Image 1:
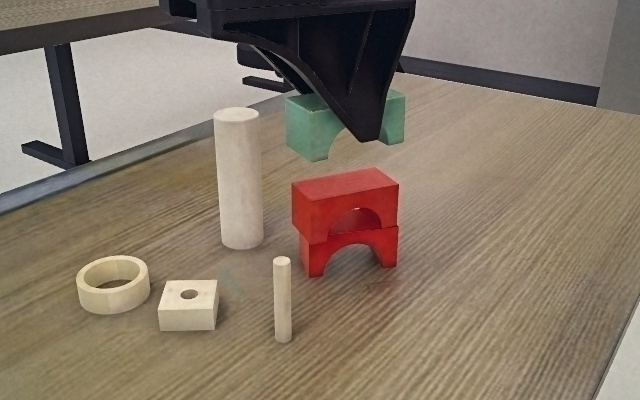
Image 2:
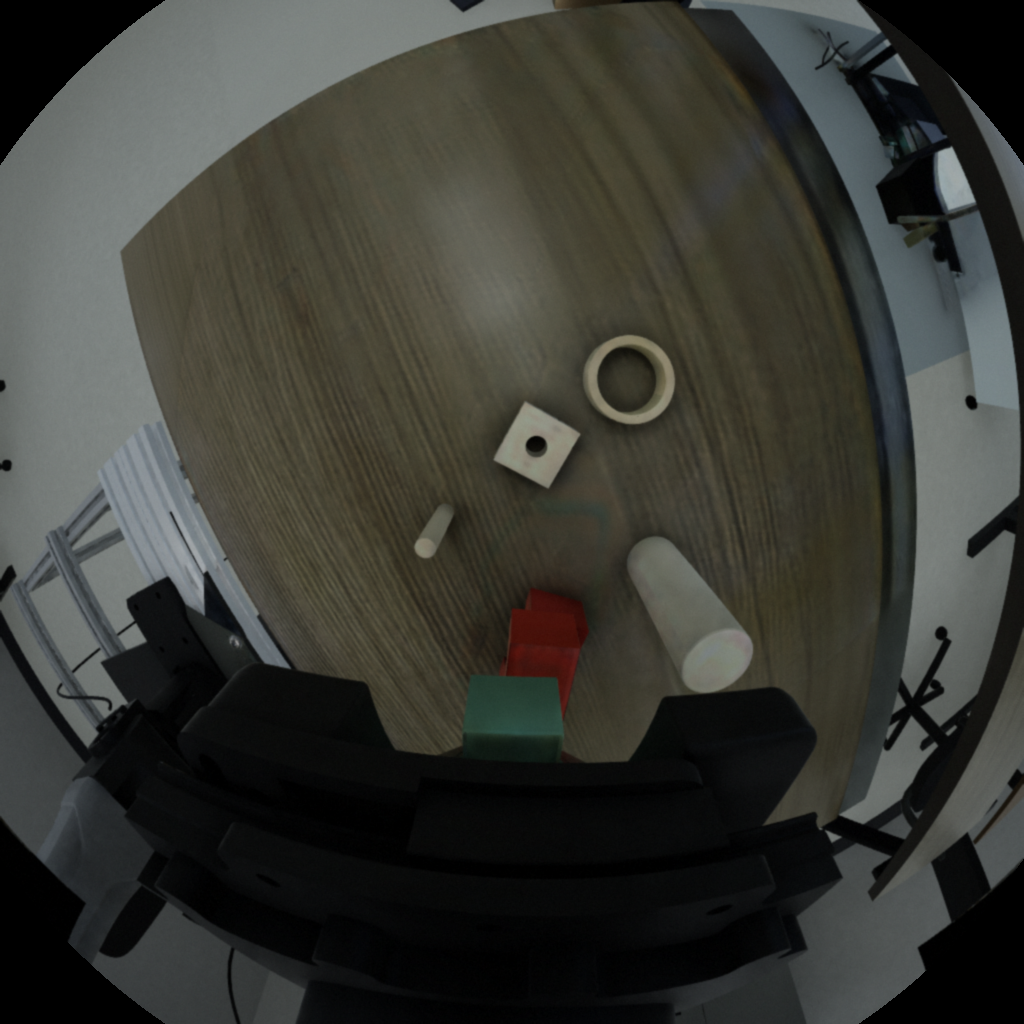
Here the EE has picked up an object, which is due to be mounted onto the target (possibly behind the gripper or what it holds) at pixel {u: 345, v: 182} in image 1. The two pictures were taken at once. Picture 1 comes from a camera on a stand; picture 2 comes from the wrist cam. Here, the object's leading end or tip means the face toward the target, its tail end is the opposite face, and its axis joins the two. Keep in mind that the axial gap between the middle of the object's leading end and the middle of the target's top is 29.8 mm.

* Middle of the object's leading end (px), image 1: (345, 144)
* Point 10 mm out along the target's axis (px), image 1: (346, 167)
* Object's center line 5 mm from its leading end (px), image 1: (345, 136)
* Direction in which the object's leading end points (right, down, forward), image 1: [0.01, 0.90, 0.43]
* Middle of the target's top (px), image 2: (536, 699)
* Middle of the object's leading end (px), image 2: (511, 734)
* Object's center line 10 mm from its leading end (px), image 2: (510, 754)
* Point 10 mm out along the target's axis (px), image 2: (536, 714)
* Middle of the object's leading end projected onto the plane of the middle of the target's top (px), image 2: (512, 685)
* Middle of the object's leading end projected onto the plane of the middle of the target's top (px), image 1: (344, 192)
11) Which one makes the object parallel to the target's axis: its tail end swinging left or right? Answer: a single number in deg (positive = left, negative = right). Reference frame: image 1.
-1
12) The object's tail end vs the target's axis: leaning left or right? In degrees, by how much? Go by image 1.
Left, 1°
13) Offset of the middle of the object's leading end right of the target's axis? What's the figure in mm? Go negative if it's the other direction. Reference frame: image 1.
-0.8
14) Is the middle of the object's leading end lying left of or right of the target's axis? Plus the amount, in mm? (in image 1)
Left, 0.8 mm
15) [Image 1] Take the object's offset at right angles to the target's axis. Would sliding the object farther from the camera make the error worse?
No
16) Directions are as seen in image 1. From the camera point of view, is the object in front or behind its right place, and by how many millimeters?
In front, 13.1 mm
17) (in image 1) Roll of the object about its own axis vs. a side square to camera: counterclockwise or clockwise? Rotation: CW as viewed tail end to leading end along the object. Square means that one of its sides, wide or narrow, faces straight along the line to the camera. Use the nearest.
Counterclockwise
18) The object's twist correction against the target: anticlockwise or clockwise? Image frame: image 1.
The twist correction is clockwise.
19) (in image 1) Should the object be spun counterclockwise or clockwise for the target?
Clockwise
